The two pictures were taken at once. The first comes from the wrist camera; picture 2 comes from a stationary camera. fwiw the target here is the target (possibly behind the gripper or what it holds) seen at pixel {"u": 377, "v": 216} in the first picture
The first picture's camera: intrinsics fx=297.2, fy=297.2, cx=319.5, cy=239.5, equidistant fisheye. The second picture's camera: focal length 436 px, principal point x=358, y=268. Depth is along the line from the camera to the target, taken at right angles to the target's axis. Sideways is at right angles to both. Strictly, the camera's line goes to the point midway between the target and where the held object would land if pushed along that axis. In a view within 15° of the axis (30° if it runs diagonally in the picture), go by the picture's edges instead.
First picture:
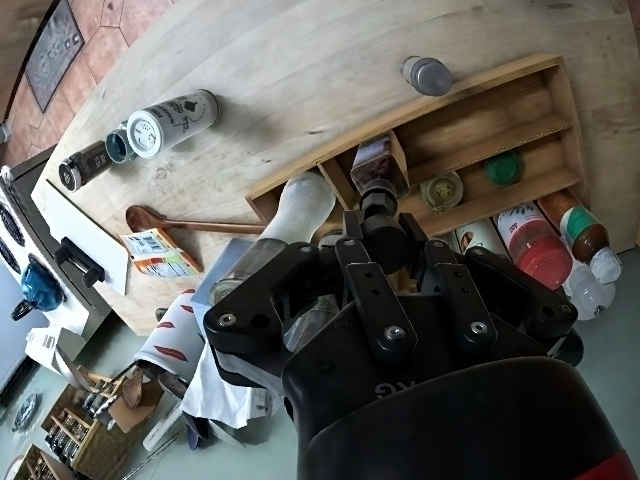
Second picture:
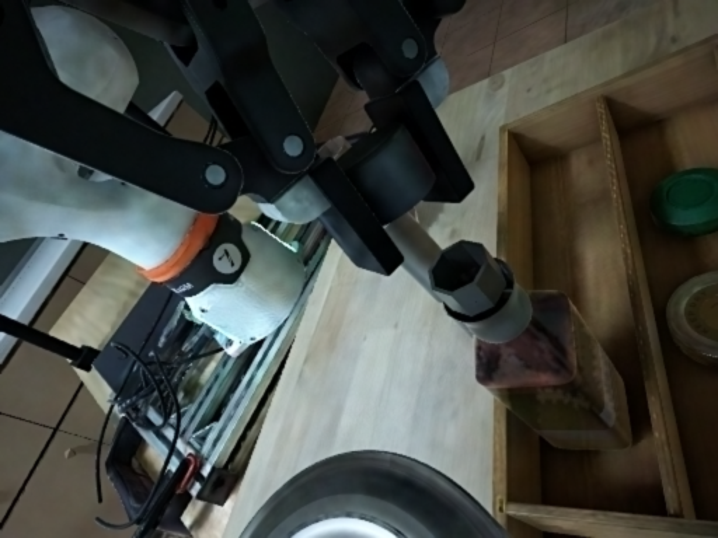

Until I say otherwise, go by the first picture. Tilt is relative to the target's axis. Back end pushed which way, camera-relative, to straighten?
Away from the camera.
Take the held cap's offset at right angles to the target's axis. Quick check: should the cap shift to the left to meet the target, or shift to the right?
It should shift to the left.
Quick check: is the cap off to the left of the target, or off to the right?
It's off to the right.
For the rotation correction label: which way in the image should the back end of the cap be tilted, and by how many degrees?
Left, 12°
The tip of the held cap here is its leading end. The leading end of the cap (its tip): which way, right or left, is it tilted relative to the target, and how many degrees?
Left, 12°
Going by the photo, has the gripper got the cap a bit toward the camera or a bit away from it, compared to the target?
A bit toward the camera, 5.5 mm.
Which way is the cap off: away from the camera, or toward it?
toward
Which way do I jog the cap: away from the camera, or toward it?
away
